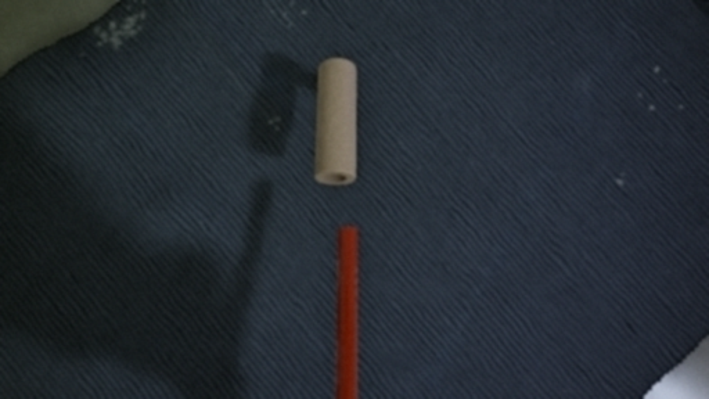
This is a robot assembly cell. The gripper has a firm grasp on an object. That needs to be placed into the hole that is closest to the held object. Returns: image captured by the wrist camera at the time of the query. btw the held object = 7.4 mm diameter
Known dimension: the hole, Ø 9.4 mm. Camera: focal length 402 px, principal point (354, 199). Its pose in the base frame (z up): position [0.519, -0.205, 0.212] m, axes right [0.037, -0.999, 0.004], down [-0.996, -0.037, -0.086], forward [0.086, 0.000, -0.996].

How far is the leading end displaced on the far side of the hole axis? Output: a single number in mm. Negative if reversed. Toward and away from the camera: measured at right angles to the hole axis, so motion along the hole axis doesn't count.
-1
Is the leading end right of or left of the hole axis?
Right
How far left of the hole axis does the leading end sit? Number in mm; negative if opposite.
-5
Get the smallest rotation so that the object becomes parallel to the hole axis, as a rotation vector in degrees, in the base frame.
[0, 1, 0]
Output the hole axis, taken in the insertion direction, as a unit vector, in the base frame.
[0.98, 0.03, -0.20]
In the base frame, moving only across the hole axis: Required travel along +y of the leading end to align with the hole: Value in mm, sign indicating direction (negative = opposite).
5
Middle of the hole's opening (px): (335, 178)
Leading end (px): (347, 228)
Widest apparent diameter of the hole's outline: 23 px
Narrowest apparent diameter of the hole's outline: 8 px
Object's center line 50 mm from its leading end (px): (346, 367)
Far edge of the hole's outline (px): (335, 182)
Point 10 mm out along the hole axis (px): (334, 202)
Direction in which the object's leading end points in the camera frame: [0.00, -0.96, 0.27]
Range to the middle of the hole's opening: 16.3 cm
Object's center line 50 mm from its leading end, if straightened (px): (346, 367)
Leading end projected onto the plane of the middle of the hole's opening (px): (348, 177)
